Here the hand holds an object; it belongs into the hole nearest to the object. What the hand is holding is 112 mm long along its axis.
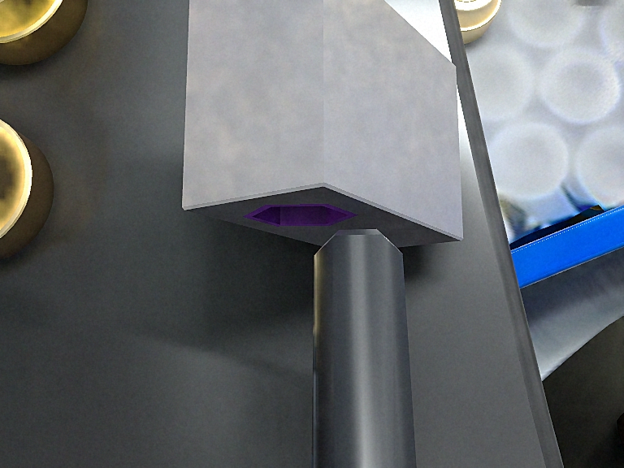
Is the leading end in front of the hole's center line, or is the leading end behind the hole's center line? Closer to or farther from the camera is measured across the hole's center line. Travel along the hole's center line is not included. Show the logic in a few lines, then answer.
Leading end at [357, 246], hole at [300, 215]
Gap along the axis ≈ 7.8 mm
Pushed straight in, it lands at [357, 206]
Its miss has a component of 8.8 px toward the viewer
Scale that way ≈ 1.1 px/mm
Offset = 8.8 / 1.1 = 8.0 mm
Answer: In front

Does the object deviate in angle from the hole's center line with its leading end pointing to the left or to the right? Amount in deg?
0°

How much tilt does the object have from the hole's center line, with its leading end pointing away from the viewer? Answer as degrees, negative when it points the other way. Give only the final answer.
+21

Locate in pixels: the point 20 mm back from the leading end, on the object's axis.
[360, 342]

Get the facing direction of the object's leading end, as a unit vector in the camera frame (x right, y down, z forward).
[0.01, -0.85, 0.53]

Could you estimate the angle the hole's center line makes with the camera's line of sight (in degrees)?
78

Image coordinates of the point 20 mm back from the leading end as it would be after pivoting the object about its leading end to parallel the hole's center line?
[359, 350]

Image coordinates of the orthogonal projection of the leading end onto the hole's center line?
[300, 253]

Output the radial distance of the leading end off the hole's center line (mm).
14.0
